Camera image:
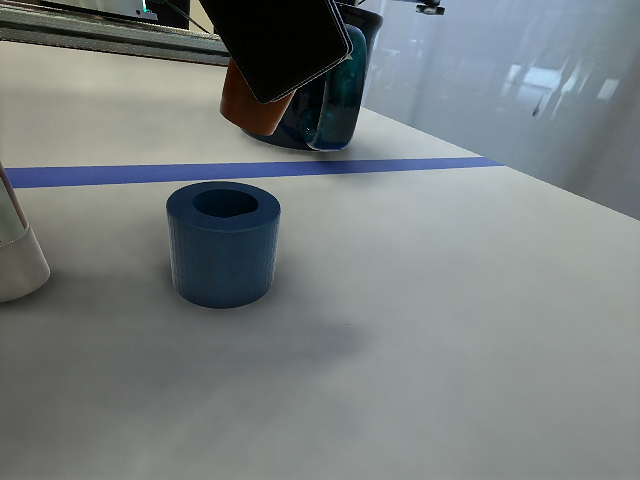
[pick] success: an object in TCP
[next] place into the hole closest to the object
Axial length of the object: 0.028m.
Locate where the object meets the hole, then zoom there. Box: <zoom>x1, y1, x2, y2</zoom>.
<zoom>130, 80, 320, 270</zoom>
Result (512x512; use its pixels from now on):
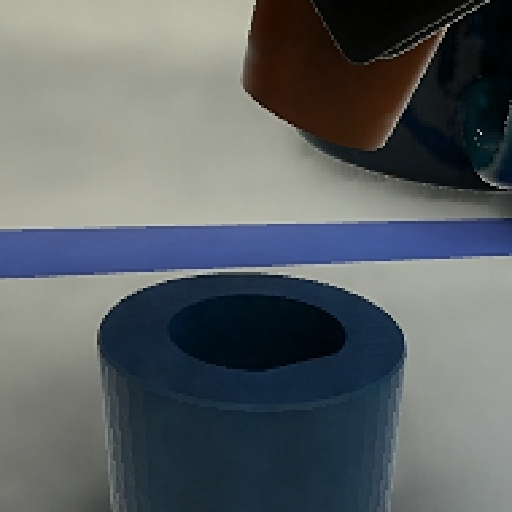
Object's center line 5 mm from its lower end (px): [332, 62]
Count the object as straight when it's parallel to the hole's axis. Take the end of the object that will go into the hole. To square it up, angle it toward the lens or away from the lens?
Toward the lens
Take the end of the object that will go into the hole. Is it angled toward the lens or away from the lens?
Away from the lens
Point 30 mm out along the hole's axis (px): [263, 41]
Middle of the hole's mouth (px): [259, 330]
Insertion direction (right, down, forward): [-0.16, 0.84, 0.51]
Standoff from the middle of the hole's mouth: 24.3 mm
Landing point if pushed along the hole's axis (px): [304, 334]
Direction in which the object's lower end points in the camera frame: [-0.45, 0.75, 0.48]
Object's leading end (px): [314, 110]
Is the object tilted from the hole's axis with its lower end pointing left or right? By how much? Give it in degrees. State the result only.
Left, 17°
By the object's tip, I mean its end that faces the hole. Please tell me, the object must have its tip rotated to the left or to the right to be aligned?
To the right.
